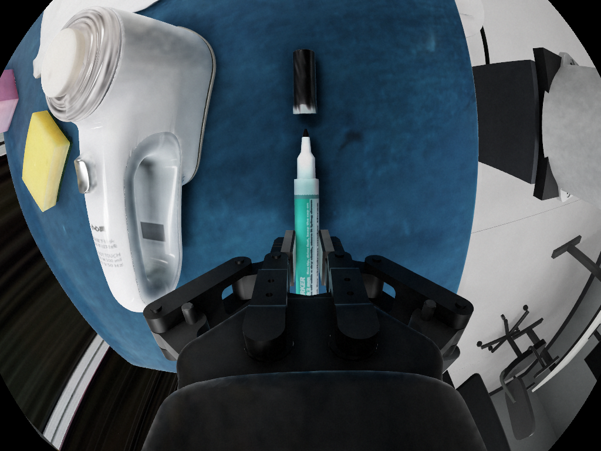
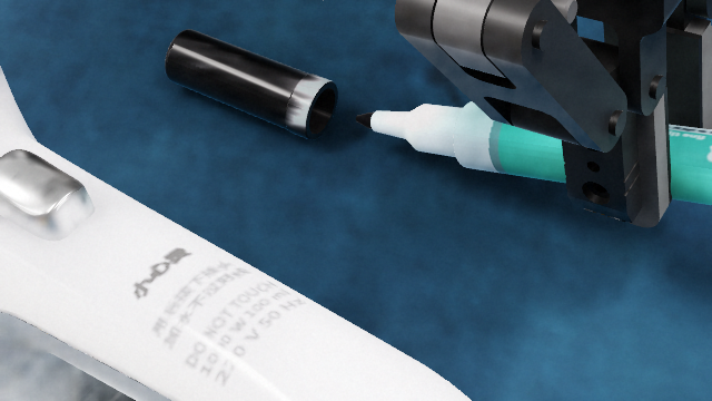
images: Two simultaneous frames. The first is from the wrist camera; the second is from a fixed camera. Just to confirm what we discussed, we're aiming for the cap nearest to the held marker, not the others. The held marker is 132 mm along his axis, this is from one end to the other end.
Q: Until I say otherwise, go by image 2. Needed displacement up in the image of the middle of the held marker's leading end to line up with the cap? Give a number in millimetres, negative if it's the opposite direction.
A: -1.5
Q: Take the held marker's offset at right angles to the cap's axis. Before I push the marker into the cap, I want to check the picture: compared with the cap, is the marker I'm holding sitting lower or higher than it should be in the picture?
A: higher
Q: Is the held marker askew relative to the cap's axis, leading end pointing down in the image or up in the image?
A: down
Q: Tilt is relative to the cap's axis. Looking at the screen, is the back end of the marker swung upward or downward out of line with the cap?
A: upward
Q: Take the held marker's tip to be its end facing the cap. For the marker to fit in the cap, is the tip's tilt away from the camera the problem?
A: Yes
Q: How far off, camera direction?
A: 1.6 mm too close to the camera.
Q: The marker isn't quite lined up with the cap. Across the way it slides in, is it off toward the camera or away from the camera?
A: toward
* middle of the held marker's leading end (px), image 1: (305, 129)
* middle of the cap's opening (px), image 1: (305, 113)
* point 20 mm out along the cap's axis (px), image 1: (305, 142)
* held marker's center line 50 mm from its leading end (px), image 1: (306, 203)
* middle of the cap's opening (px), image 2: (322, 111)
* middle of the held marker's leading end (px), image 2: (357, 118)
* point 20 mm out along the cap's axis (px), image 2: (390, 138)
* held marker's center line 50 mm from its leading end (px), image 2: (528, 142)
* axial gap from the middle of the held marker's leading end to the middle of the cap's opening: 10.5 mm
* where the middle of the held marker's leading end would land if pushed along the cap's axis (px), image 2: (322, 104)
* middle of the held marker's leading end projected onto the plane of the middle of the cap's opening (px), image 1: (305, 113)
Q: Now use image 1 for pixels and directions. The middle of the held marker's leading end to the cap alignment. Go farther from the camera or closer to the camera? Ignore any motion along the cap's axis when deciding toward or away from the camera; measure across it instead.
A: farther
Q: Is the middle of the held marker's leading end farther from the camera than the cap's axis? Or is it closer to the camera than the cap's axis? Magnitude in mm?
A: closer, 2.2 mm
